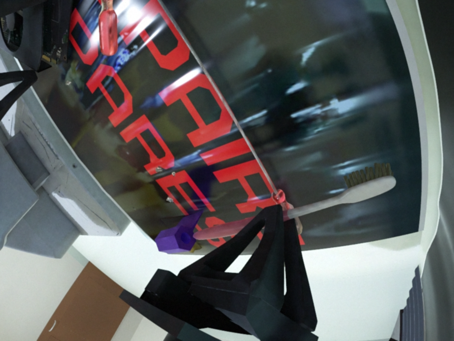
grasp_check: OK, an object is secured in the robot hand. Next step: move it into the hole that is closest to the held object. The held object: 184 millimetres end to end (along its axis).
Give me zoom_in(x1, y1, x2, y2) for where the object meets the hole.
zoom_in(140, 210, 240, 310)
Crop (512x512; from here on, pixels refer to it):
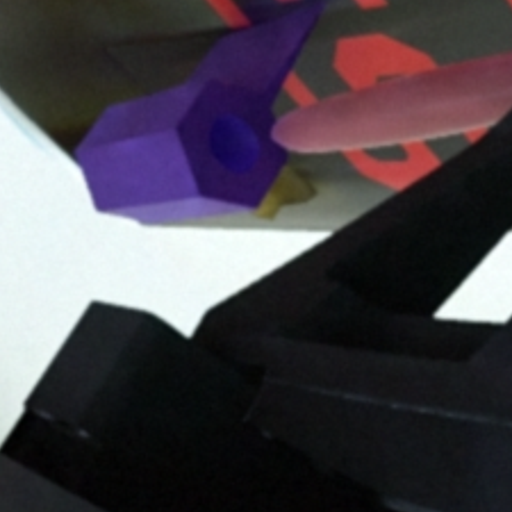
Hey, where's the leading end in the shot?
(276, 135)
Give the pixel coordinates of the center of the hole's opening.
(234, 144)
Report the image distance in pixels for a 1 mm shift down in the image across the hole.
4.9
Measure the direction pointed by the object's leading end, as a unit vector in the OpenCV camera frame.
[-0.69, 0.34, 0.65]
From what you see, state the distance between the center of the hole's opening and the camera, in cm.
23.4 cm
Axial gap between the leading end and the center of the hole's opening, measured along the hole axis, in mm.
8.5 mm
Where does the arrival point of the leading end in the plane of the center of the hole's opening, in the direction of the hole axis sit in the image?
(251, 141)
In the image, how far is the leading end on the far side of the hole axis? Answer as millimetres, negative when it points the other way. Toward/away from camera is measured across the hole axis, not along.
4.4
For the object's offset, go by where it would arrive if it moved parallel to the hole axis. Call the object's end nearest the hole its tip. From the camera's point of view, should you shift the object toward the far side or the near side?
The near side
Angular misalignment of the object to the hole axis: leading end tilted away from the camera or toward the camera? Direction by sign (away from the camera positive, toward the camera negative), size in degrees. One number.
2.2
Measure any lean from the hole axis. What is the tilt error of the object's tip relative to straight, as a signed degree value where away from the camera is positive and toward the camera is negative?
+2.2°
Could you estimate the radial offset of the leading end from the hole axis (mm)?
4.4
